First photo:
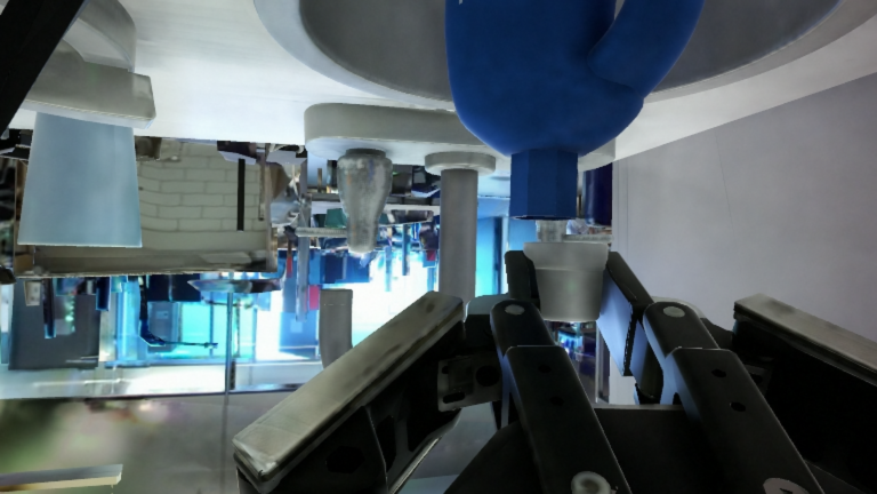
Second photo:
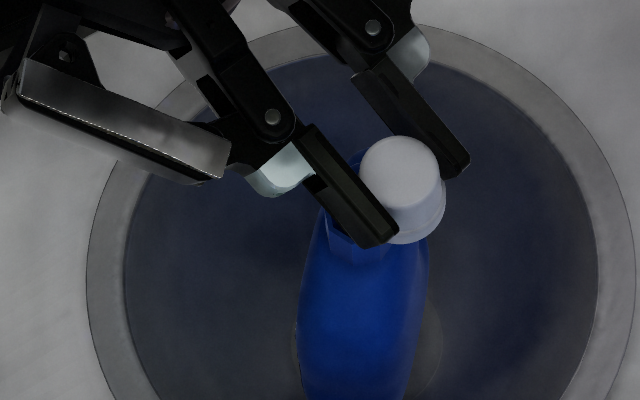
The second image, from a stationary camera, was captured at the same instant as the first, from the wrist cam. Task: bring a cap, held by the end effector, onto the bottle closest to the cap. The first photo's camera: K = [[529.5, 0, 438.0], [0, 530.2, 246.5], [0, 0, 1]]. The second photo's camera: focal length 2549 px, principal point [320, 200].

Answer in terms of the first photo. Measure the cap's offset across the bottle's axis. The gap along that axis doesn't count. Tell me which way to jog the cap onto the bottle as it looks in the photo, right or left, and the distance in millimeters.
Left, 6.6 millimeters
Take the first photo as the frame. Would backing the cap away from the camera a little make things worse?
Yes
